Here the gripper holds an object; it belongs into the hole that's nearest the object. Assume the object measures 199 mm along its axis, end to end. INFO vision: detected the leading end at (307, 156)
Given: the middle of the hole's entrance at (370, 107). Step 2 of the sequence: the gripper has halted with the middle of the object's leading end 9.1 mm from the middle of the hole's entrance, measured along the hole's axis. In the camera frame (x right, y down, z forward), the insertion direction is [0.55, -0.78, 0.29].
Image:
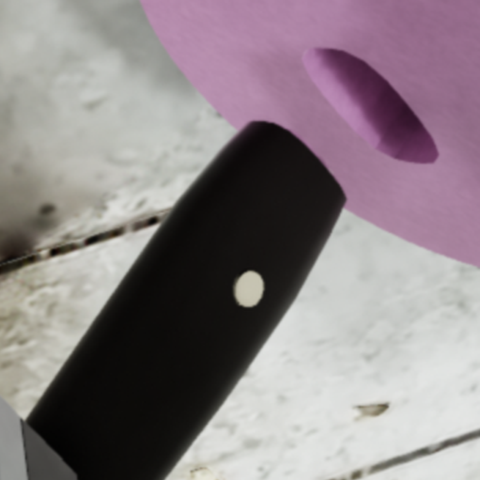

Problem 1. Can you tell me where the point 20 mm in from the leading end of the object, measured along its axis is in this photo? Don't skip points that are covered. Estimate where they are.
(211, 284)

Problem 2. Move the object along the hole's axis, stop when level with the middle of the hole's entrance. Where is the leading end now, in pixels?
(346, 99)

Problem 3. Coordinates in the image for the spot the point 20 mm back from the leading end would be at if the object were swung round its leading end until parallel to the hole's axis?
(216, 292)

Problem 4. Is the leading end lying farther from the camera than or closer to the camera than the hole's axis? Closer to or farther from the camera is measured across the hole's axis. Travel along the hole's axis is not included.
Farther

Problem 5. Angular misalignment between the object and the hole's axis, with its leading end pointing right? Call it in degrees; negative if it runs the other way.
2.7

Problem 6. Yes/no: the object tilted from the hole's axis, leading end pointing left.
No

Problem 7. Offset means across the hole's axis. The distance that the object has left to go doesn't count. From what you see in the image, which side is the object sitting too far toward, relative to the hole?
The left

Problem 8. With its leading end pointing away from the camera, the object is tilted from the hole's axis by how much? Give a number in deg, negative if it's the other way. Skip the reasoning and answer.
4.6

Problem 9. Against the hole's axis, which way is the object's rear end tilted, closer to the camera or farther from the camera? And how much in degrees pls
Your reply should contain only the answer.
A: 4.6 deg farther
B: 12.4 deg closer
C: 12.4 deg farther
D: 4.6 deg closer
D
